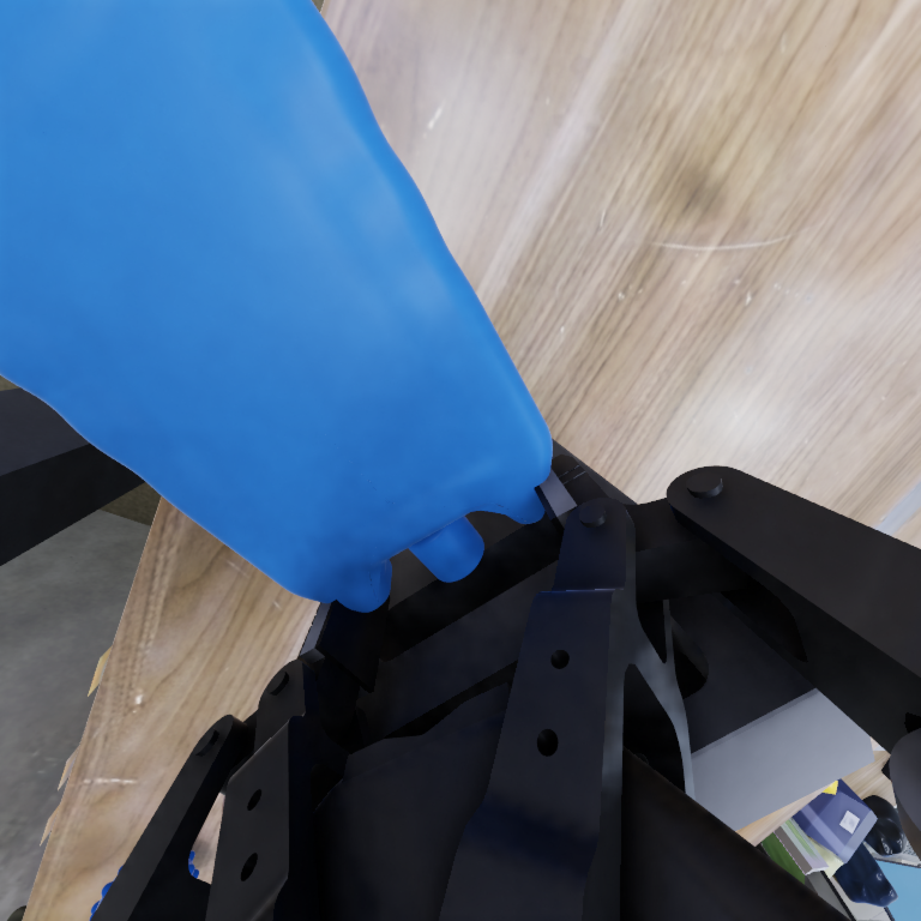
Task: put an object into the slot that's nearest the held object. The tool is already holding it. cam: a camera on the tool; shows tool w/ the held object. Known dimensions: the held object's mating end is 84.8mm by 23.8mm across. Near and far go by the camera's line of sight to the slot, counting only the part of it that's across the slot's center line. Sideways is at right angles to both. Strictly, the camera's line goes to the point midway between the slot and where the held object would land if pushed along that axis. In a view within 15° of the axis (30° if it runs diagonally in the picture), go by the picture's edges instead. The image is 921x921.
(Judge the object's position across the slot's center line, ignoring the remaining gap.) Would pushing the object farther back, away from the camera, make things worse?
No
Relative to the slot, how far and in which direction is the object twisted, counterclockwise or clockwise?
It's twisted 5° clockwise.
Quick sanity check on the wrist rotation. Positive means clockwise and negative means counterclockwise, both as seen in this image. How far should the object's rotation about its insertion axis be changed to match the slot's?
-5°
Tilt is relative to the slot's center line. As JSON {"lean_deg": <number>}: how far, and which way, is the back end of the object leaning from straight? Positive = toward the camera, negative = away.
{"lean_deg": 4}
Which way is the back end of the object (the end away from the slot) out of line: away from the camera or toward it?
Toward it
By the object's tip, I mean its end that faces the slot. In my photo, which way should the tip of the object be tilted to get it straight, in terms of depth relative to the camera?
Toward the camera
